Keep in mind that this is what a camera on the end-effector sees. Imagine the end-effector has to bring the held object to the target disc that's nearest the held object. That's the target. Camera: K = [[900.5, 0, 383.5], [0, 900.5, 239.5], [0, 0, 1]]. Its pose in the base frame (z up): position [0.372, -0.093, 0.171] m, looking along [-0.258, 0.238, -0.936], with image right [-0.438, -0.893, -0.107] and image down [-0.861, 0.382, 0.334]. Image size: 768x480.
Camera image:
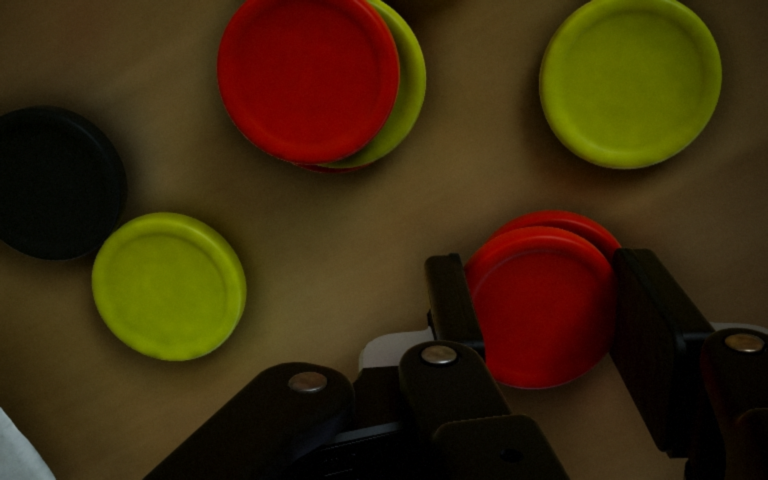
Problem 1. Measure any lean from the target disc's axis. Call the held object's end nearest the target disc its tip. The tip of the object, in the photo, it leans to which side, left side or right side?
left
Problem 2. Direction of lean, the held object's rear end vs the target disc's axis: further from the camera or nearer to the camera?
Further
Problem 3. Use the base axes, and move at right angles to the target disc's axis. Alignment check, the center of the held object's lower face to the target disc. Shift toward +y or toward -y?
-y
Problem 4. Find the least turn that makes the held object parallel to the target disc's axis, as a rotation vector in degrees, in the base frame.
[-6, 3, 0]
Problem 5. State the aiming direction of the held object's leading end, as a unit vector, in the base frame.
[0.06, 0.11, -0.99]
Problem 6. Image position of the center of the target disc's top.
(551, 295)
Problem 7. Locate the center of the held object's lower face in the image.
(533, 303)
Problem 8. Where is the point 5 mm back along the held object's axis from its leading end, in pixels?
(538, 314)
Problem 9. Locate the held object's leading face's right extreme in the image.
(616, 288)
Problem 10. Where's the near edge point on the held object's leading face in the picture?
(522, 226)
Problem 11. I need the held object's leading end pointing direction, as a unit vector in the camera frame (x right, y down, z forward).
[-0.01, -0.34, 0.94]
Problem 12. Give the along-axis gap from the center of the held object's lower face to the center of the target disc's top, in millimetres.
4.2
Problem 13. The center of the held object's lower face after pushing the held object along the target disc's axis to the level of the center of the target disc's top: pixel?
(532, 294)
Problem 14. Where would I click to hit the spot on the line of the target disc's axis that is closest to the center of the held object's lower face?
(553, 303)
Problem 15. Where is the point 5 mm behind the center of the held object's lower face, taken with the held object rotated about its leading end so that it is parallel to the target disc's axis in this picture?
(535, 314)
